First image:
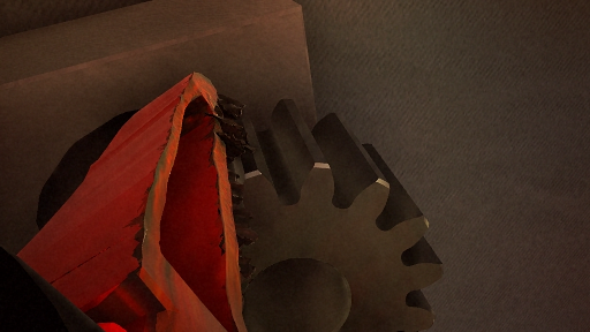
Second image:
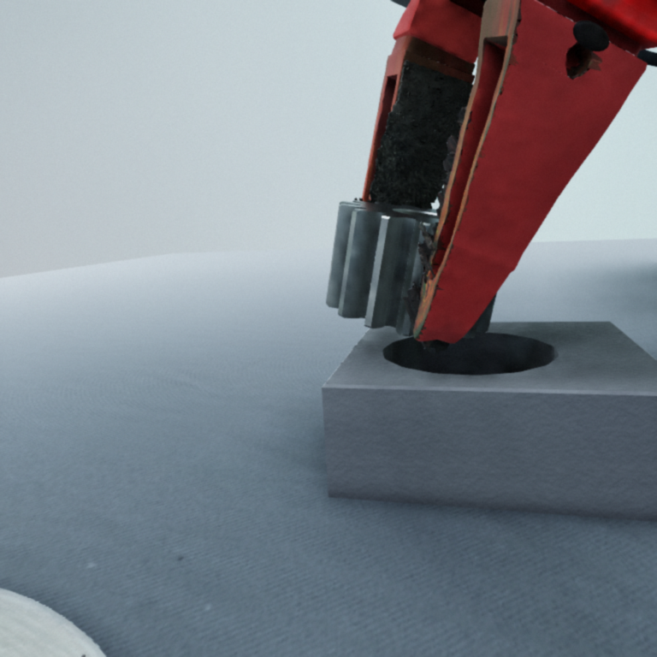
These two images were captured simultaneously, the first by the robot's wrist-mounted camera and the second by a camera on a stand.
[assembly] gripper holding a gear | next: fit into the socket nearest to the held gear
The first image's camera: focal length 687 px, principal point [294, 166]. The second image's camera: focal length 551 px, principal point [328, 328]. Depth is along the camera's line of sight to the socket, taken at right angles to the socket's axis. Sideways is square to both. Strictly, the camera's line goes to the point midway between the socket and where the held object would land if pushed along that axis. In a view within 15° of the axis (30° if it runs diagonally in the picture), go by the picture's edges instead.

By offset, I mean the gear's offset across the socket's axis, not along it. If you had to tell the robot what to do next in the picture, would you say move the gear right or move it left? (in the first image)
I'd say move it left.

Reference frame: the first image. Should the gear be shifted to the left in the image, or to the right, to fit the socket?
It should be shifted to the left.

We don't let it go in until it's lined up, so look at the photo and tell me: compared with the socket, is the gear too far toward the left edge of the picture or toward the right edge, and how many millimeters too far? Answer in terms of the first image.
Toward the right edge, 15.1 mm

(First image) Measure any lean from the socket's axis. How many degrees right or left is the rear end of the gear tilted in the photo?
11° left.

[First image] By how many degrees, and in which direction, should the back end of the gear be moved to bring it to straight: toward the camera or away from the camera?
6°, away from the camera

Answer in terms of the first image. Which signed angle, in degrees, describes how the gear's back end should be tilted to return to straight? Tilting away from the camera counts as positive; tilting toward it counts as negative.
+6°

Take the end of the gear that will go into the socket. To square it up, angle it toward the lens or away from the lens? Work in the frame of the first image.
Toward the lens
